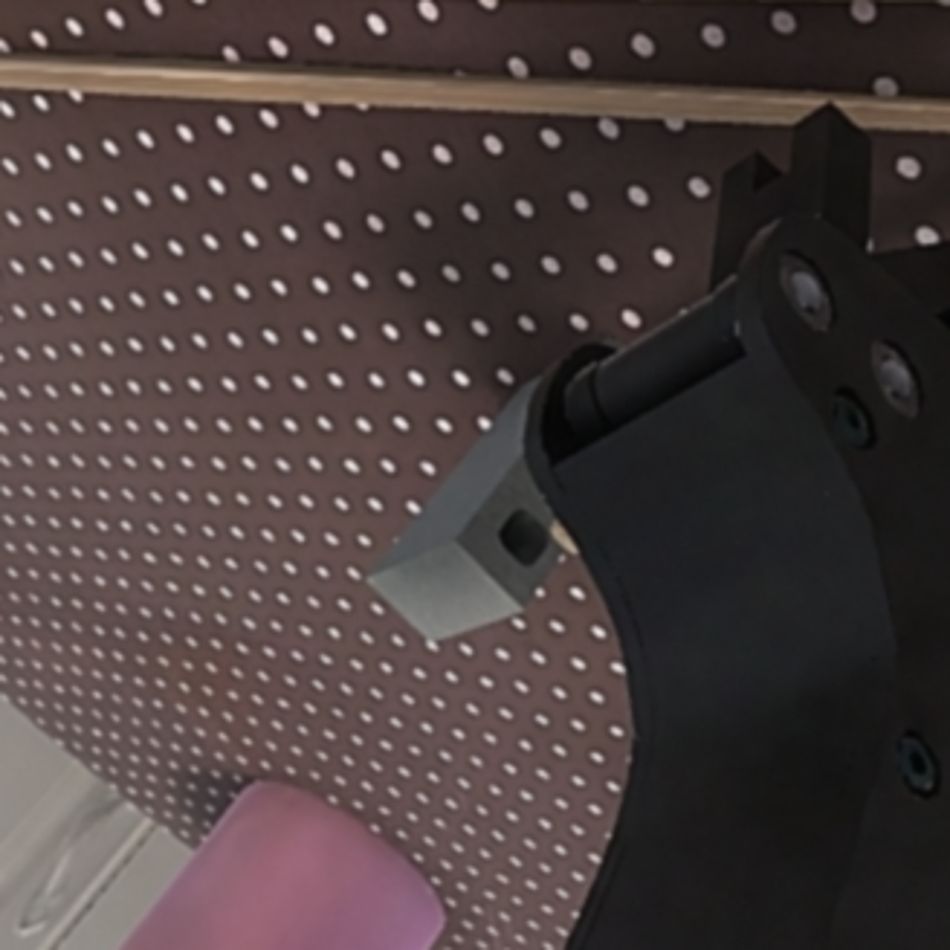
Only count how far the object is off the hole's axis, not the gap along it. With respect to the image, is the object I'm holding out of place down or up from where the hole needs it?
down

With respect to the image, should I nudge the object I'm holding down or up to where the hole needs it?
up

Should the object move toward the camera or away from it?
away
